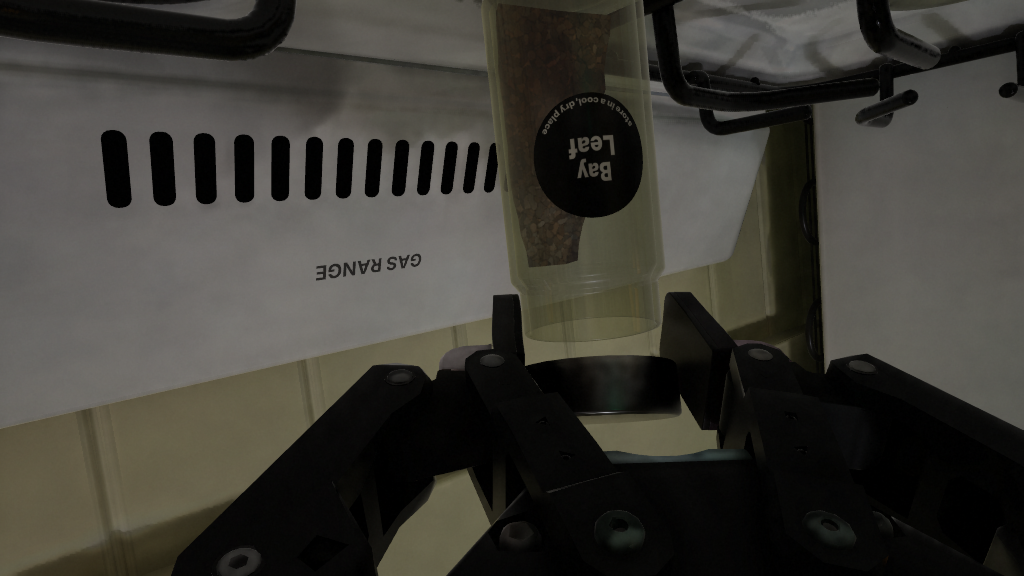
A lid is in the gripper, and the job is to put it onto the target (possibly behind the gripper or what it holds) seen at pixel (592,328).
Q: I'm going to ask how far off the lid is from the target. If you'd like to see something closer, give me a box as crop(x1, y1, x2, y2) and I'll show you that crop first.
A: crop(460, 170, 750, 460)
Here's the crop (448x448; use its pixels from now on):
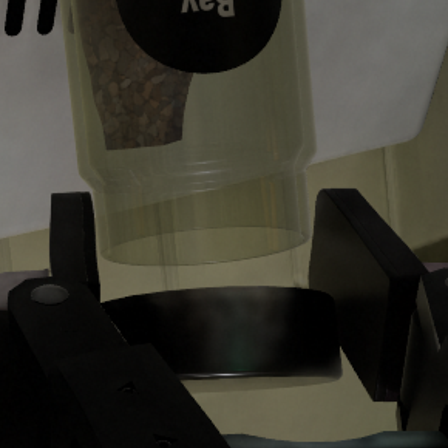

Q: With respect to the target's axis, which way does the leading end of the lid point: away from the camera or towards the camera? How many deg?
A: 22° away

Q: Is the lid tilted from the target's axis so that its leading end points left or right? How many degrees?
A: 1° right

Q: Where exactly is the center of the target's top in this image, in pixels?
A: (204, 245)

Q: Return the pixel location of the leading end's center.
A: (207, 305)

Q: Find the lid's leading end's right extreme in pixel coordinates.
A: (333, 298)

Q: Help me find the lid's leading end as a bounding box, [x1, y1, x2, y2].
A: [85, 284, 333, 321]

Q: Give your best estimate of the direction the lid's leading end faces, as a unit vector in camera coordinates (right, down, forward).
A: [-0.04, -0.96, 0.27]

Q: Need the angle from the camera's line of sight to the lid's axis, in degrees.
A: 82

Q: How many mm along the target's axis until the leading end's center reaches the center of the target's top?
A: 10.1 mm

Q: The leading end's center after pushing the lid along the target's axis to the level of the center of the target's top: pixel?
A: (202, 249)

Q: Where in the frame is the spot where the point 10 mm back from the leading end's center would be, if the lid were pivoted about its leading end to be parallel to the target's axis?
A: (212, 360)

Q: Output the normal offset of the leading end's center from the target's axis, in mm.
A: 4.5
